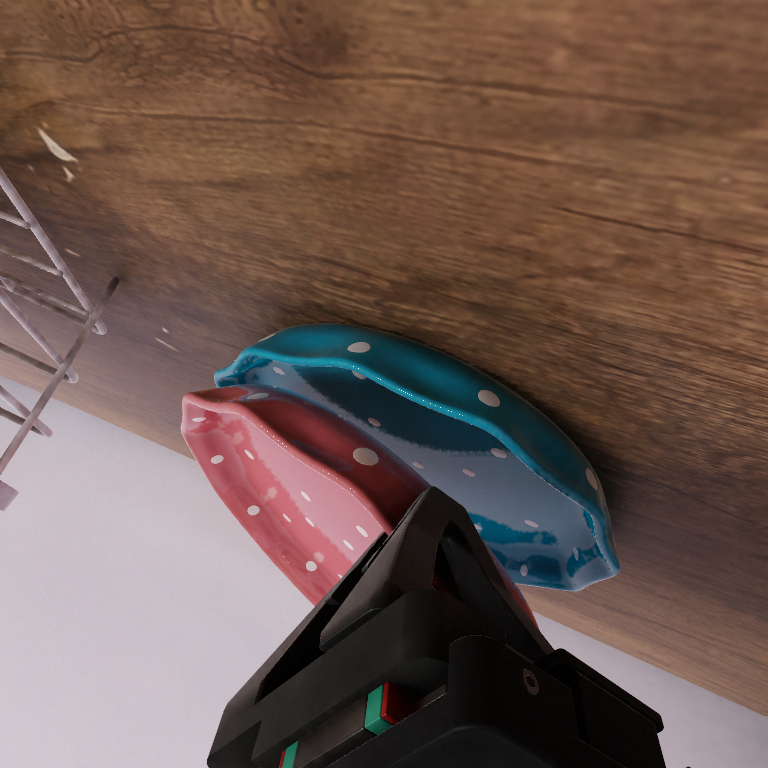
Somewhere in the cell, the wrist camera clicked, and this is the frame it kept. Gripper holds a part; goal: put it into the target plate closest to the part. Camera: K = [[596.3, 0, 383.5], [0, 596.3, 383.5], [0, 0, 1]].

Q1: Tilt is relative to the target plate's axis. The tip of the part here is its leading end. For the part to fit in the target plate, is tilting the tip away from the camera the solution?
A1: No

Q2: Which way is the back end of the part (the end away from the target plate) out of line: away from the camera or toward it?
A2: Toward it

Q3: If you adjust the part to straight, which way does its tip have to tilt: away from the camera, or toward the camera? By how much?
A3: Toward the camera, 5 degrees

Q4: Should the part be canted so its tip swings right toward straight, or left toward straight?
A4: Left
